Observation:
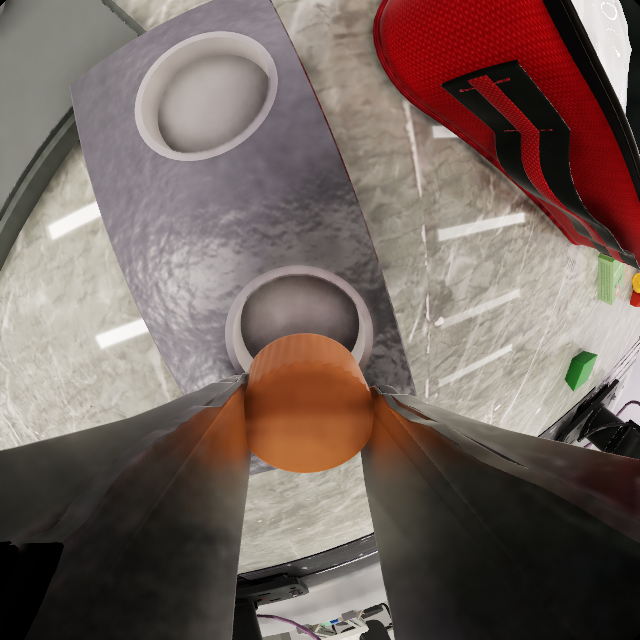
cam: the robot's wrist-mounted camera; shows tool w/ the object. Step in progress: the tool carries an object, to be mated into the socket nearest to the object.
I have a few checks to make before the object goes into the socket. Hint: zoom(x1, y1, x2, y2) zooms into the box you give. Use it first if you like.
zoom(150, 240, 440, 530)
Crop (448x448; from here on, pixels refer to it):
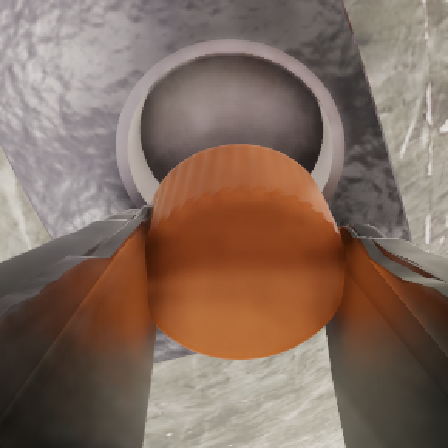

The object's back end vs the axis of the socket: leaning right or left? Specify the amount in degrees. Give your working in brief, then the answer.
Leading end at [238, 229]
10 mm back along its center line: [242, 265]
If it were straight, that would be at [238, 266]
The difference has a component of 4.0 px right
At about 7.32 px/mm, that's 4.0 / 7.32 = 0.5 mm
Its back end leans asin(0.5 / 10) = 3° that way, so its leading end points left
=> Right, 3°

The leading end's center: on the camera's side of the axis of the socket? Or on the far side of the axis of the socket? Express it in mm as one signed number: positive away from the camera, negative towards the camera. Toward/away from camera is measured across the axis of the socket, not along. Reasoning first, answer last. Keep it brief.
Leading end at [238, 229], socket at [229, 155]
Gap along the axis ≈ 2.0 mm
Pushed straight in, it lands at [238, 223]
Its miss has a component of 67.4 px away from the camera
Scale that way ≈ 5.84 px/mm
Offset = 67.4 / 5.84 = 11.5 mm
=> 11.5

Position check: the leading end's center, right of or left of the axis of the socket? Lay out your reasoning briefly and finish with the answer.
Leading end at [238, 229], socket at [229, 155]
Gap along the axis ≈ 2.0 mm
Pushed straight in, it lands at [238, 223]
Its miss has a component of 10.8 px right
Scale that way ≈ 6.5 px/mm
Offset = 10.8 / 6.5 = 1.7 mm
=> Right

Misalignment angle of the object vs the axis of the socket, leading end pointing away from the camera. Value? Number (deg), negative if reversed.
1
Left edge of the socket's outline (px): [127, 151]
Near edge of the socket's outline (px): [233, 52]
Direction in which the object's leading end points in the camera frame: [-0.10, -0.29, 0.95]
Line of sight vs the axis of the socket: 22°
